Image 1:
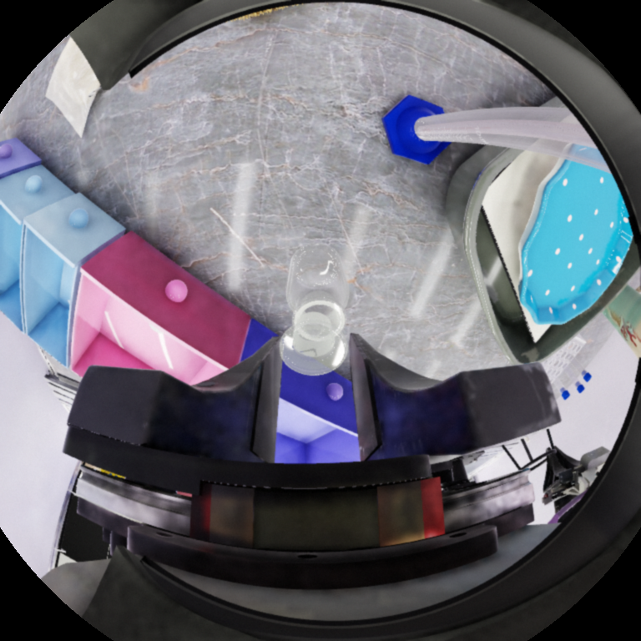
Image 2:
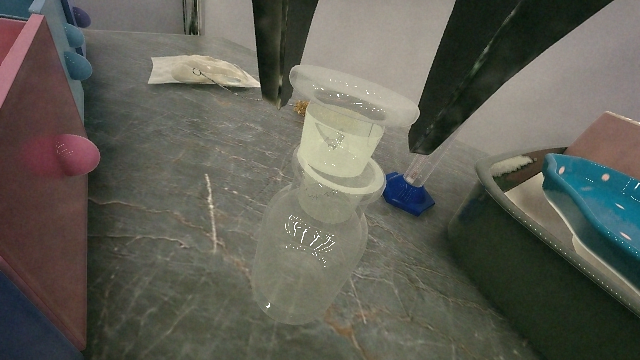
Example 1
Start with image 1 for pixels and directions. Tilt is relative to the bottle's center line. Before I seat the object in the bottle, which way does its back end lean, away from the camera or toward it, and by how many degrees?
Toward the camera, by 4 degrees.
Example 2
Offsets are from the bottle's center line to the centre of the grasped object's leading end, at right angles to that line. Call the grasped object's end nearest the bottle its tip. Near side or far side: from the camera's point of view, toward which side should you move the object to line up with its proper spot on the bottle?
Near side
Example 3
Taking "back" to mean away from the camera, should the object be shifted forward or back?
forward
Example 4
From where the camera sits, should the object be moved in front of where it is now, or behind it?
in front
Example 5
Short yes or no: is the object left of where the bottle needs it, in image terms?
Yes
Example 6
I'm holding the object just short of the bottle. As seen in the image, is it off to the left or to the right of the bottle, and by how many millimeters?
To the left, 4.0 mm
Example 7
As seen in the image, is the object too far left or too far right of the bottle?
Too far left
